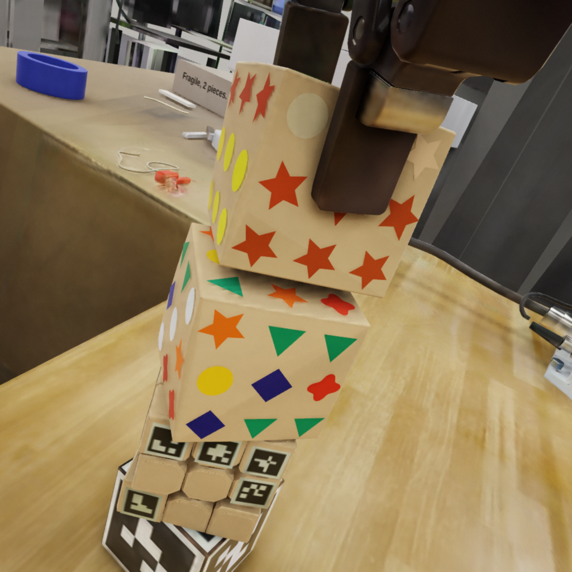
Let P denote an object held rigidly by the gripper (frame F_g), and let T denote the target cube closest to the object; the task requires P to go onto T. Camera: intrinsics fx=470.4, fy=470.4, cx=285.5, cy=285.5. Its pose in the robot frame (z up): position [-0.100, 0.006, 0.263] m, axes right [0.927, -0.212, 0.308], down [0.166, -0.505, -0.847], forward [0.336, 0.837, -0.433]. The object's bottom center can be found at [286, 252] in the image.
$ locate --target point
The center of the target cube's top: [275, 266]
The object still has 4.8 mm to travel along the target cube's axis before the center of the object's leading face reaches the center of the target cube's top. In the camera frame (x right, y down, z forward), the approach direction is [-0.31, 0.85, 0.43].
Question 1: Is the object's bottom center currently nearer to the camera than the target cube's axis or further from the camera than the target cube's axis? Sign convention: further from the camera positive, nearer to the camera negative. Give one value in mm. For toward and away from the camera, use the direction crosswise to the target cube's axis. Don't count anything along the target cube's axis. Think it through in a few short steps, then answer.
Bottom at [286, 252], target cube at [275, 266]
Gap along the axis ≈ 4.8 mm
Pushed straight on, it lands at [282, 263]
Its miss has a component of 5.4 px further from the camera
Scale that way ≈ 1.11 px/mm
Offset = 5.4 / 1.11 = 4.9 mm
Final answer: 4.9

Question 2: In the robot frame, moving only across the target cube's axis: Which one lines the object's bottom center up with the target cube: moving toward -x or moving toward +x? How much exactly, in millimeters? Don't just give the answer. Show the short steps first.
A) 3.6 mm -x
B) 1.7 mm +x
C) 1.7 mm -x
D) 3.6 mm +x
Move to the right ≈ -2.1 mm, along [0.94, -0.34, 0.00]
Move further from the camera ≈ -4.9 mm, along [0.34, 0.94, 0.00]
x: -2.1 × 0.94 + -4.9 × 0.34 = -3.6 mm
Final answer: A

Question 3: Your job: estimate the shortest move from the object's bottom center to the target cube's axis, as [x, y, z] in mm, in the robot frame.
[-3.7, -3.8, 0.0]

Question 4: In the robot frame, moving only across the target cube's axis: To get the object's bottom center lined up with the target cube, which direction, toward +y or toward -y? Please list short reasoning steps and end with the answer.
Move to the right ≈ -2.1 mm, along [0.94, -0.34, 0.00]
Move further from the camera ≈ -4.9 mm, along [0.34, 0.94, 0.00]
y: -2.1 × -0.34 + -4.9 × 0.94 = -3.9 mm
Final answer: -y

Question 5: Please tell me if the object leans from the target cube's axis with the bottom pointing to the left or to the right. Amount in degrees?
Right, 1°

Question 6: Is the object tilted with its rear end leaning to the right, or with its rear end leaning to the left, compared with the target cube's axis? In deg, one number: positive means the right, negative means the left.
-1

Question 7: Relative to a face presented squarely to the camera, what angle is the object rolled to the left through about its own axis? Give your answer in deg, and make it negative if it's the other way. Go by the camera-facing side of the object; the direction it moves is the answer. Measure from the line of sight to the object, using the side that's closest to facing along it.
-19

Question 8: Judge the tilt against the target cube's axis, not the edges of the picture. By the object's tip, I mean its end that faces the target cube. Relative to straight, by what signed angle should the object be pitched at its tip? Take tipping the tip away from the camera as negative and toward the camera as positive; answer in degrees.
-4°

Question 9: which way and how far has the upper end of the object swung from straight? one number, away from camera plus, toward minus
+4°

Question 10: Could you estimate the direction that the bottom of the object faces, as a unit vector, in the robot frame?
[-0.01, -0.08, -1.00]

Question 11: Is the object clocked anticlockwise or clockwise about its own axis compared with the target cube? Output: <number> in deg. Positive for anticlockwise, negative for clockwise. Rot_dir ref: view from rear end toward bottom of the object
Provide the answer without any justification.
-1

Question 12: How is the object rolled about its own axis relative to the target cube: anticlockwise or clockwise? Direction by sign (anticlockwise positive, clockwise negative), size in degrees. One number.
-1
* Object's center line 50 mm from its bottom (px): [333, 111]
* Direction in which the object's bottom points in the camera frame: [-0.30, 0.88, 0.36]
